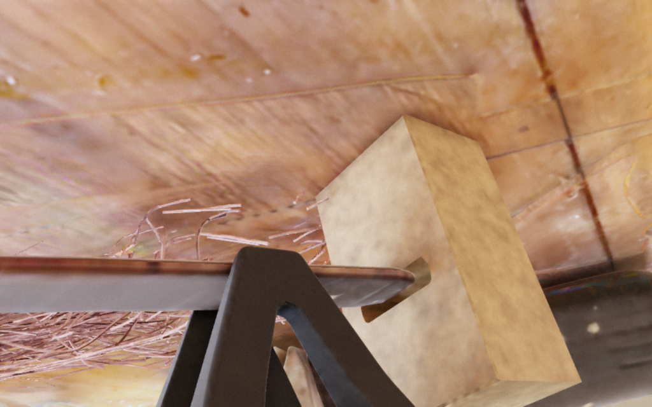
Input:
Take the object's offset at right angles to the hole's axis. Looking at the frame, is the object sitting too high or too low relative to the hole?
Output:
Too high
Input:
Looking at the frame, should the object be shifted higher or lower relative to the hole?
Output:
Lower
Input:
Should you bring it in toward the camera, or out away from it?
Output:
Out away from it
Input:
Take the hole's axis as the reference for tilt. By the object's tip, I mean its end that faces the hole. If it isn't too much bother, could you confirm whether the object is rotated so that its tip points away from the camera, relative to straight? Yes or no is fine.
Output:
No
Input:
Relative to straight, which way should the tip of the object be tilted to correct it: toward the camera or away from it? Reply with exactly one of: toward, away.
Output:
away
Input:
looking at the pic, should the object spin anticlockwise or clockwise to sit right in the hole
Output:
anticlockwise
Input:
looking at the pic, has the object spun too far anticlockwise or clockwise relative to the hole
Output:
clockwise
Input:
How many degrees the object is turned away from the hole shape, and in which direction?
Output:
6° clockwise
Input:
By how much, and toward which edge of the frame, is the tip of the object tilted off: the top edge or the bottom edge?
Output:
6° toward the top edge
